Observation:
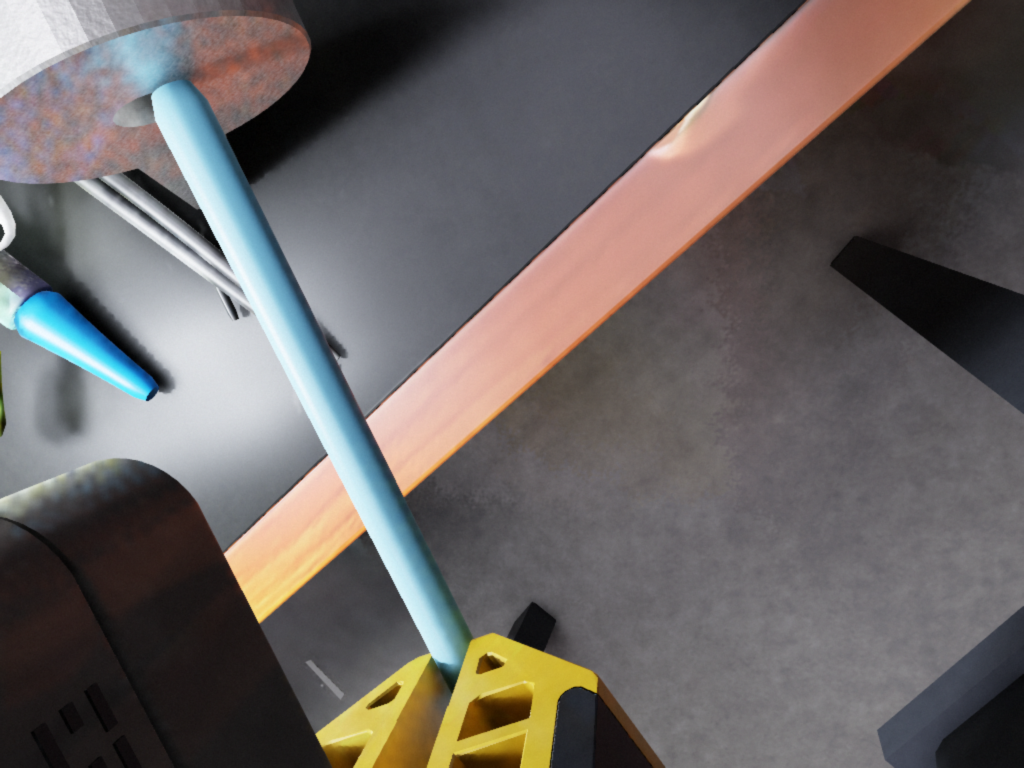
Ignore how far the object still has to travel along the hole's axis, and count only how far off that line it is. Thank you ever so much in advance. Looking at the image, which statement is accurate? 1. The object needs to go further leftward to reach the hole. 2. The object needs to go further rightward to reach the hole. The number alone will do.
1
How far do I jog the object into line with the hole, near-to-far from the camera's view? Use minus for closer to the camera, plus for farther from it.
+7.2 mm
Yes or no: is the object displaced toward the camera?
Yes
